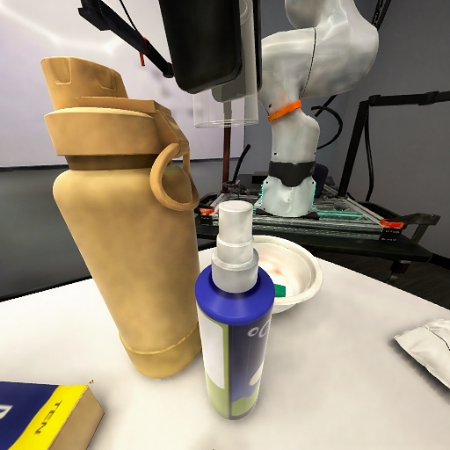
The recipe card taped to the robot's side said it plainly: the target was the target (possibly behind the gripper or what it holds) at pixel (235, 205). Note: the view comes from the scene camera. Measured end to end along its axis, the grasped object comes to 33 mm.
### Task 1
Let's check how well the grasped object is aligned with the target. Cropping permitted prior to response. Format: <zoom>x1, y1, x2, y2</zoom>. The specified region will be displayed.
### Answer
<zoom>110, 30, 310, 230</zoom>
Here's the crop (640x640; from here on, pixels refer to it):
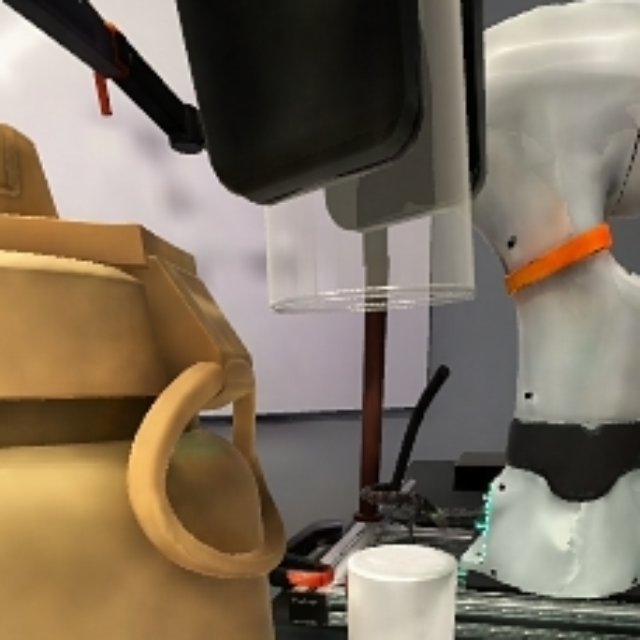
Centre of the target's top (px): x=402, y=559
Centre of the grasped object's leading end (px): x=371, y=305
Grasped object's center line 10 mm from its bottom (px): x=367, y=211
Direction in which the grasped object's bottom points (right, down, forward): [0.06, 0.87, 0.48]
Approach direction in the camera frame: [0.02, 0.90, 0.43]
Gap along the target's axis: 35 mm
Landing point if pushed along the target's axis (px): x=374, y=554
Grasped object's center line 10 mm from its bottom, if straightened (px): x=370, y=212
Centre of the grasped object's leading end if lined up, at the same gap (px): x=405, y=301
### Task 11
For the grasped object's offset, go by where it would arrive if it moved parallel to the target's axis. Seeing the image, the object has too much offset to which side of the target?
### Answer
The left
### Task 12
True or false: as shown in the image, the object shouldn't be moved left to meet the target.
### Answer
True
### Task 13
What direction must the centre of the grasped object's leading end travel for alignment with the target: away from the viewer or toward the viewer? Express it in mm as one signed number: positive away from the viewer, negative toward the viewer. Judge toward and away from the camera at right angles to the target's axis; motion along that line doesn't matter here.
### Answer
-3
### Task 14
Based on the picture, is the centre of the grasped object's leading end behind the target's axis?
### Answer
Yes
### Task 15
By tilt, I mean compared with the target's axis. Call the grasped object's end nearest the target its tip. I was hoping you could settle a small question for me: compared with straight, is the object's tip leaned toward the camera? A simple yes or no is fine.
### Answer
No
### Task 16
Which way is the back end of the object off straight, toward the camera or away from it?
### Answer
Toward the camera, by 4°.
